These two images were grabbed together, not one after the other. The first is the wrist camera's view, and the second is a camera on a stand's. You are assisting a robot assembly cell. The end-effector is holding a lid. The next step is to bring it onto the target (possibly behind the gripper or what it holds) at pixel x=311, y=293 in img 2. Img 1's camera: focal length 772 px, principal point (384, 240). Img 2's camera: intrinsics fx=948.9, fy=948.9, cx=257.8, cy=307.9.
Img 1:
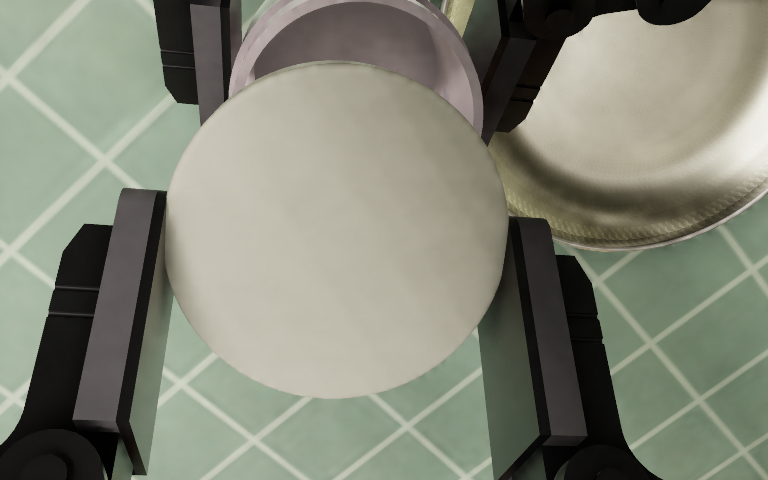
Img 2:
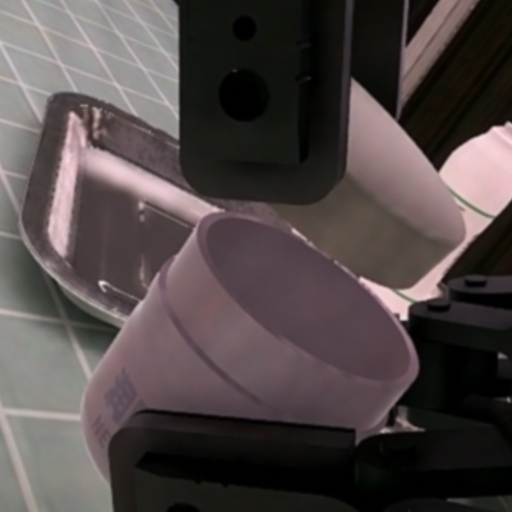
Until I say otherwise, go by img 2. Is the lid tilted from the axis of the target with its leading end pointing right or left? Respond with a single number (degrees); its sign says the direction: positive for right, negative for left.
-10

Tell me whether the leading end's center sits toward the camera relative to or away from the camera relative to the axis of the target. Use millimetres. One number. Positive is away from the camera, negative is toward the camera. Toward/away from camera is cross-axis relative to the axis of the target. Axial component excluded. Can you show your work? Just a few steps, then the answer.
Img 2: leading end at (306, 170), target at (311, 293)
Img 1: leading end at (335, 223), target at (358, 123)
Let g be the gap along the axis, d the offset away from img 2's camera, and s the offset to the right in img 2
s ≈ -12.7 mm
In img 2 it looks 16.3 mm out along the axis: 0.93 g + 0.37 d + 0.02 s = 16.3
In img 1 it looks -7.6 mm across the axis (right is positive): -0.95 d + 0.3 s = -7.6
Solving: g = 16.2 mm, d = 4.0 mm
Answer: 4.0
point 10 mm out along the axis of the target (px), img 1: (362, 140)
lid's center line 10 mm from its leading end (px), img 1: (339, 239)
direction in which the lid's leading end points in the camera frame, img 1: [-0.12, -0.26, 0.96]
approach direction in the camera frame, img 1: [-0.10, -0.42, 0.90]
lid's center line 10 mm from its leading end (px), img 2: (348, 127)
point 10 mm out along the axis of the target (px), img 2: (344, 248)
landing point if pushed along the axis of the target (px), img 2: (256, 244)
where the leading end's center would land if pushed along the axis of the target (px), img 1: (332, 188)
